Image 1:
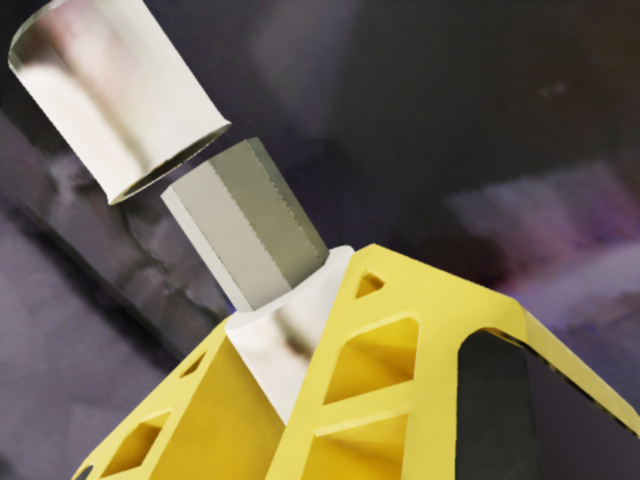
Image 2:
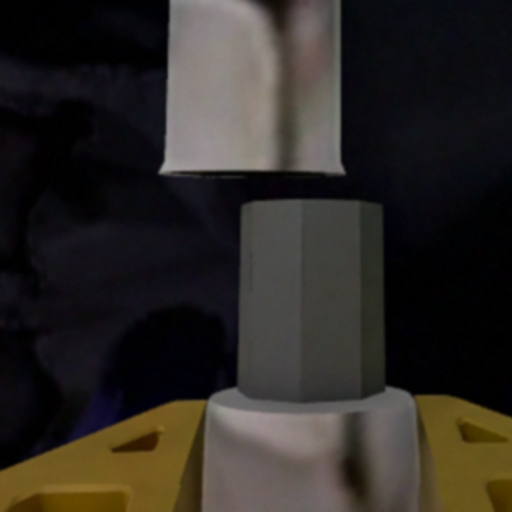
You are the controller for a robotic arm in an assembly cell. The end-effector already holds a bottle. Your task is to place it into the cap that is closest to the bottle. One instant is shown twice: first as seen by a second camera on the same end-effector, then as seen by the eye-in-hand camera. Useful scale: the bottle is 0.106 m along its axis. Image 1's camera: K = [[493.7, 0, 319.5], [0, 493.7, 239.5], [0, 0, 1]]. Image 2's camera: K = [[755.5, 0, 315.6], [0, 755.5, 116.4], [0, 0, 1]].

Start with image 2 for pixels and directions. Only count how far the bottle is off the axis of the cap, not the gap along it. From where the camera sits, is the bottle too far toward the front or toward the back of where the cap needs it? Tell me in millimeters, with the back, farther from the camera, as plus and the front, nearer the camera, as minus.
-2.1 mm
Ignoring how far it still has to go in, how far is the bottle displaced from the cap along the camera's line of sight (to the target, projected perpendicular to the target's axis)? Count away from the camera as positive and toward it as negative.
-2.1 mm
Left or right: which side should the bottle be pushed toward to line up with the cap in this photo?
left
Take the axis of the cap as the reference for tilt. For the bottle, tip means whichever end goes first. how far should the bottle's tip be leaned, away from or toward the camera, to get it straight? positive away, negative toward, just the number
-5.0°
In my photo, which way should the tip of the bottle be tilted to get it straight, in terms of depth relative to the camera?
Toward the camera
